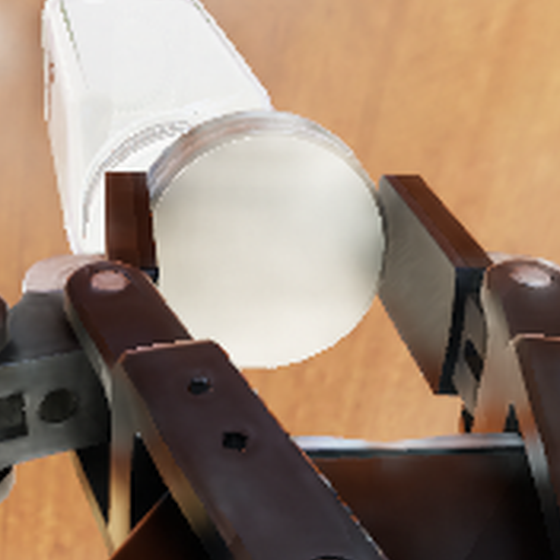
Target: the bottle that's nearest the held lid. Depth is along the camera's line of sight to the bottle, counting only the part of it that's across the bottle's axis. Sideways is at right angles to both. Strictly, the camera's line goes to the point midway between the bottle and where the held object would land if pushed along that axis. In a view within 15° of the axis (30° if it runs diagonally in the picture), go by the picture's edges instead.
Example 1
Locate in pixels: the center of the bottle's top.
(195, 240)
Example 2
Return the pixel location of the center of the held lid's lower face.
(252, 230)
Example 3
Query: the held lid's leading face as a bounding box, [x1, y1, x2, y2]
[128, 109, 375, 344]
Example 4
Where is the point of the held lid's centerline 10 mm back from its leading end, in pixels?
(262, 249)
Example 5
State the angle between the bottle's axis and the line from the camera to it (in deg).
32°
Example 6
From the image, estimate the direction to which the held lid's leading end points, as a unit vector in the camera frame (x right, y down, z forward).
[-0.04, -0.25, 0.97]
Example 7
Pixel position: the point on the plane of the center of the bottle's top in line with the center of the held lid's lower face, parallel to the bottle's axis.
(244, 216)
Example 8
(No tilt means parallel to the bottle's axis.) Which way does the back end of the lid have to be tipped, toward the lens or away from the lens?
Away from the lens
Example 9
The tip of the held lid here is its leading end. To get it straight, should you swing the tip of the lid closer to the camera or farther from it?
closer
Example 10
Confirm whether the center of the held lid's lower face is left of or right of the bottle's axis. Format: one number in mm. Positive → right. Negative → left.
10.1
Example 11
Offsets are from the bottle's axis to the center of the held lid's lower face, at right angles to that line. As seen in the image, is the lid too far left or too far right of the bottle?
Too far right
